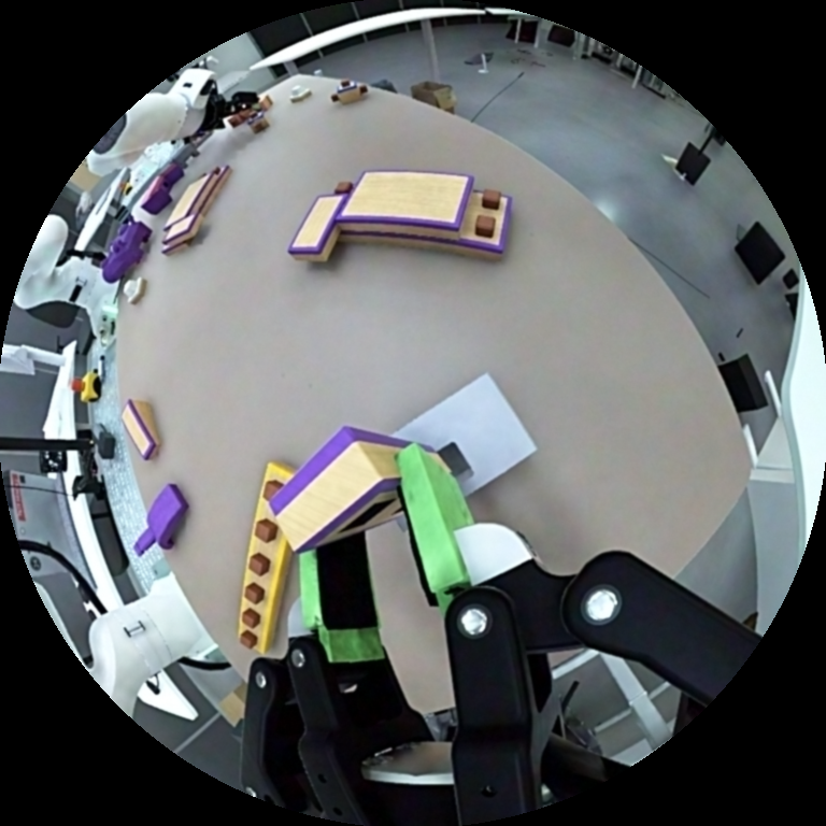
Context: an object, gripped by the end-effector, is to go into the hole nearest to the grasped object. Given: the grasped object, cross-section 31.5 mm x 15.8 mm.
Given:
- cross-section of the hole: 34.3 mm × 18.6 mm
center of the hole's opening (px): (432, 477)
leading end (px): (413, 482)
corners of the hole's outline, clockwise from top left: (391, 479), (453, 440), (475, 474), (412, 512)
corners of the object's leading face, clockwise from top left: (377, 489), (430, 444), (454, 474), (397, 519)
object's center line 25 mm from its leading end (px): (388, 486)
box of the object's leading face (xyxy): [377, 444, 454, 519]
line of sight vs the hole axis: 9°
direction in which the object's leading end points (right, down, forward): [0.34, 0.17, 0.92]

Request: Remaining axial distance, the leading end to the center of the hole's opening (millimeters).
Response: Unclear when looking along the axis: about 6 to 20 mm. A side view would help.
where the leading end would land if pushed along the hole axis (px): (418, 478)

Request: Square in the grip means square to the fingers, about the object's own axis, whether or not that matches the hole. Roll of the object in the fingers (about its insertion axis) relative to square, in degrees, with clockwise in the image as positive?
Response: -9°

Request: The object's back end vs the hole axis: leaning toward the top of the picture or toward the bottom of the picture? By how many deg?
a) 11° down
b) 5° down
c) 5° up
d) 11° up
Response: c

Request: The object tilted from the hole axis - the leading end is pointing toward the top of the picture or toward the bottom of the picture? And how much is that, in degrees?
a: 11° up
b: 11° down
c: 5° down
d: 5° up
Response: c

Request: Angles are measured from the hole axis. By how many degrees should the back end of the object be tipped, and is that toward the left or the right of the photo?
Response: 11°, toward the right.

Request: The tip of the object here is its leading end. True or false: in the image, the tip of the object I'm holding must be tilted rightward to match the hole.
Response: False

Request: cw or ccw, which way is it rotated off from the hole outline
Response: ccw
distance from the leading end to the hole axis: 6.9 mm
